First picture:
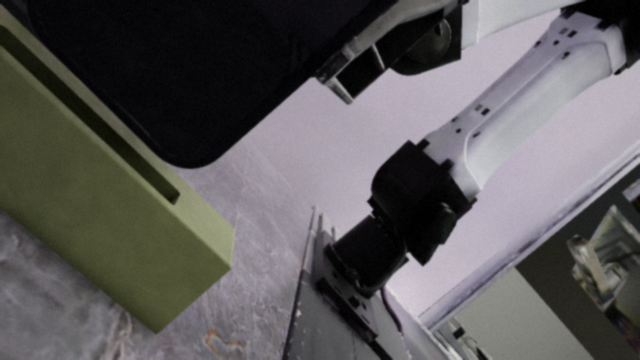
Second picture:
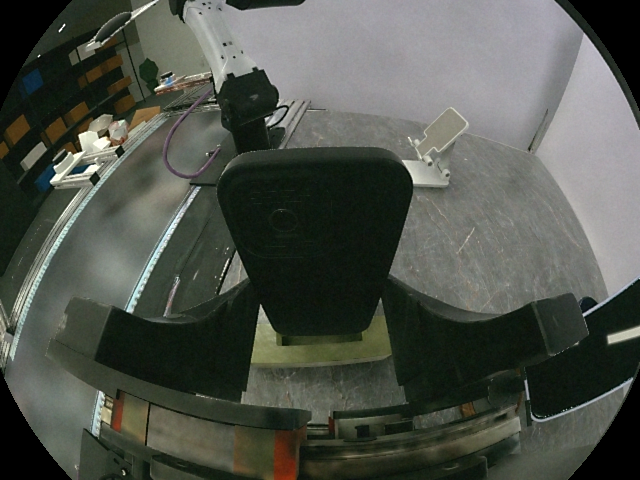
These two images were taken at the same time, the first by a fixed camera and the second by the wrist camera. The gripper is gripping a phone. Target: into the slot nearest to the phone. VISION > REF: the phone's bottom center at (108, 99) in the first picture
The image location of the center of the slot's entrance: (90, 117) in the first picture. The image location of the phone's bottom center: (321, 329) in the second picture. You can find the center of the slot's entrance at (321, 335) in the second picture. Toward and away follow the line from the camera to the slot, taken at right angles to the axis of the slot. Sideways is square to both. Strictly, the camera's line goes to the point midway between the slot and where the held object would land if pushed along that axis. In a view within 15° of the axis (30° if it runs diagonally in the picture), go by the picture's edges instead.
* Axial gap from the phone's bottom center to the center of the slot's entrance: 9.4 mm
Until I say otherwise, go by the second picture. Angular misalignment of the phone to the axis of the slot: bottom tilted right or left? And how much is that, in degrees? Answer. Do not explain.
0.4° right
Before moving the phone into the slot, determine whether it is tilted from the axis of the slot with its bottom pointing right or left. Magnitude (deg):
0.4° right
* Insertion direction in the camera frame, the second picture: [0.02, 0.59, 0.81]
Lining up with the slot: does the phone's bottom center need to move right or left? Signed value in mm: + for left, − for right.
-0.2
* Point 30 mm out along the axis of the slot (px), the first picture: (154, 57)
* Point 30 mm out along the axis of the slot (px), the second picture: (321, 326)
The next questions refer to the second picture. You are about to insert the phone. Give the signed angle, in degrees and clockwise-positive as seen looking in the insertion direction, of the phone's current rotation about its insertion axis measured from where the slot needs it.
+2.2°
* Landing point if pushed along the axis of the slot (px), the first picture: (87, 118)
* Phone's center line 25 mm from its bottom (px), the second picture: (320, 317)
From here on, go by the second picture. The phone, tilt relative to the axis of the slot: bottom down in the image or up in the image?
Down
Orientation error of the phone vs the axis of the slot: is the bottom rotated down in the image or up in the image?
Down
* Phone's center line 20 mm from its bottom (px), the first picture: (149, 59)
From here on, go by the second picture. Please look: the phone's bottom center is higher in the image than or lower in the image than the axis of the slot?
Higher
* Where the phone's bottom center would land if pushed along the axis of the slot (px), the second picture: (321, 332)
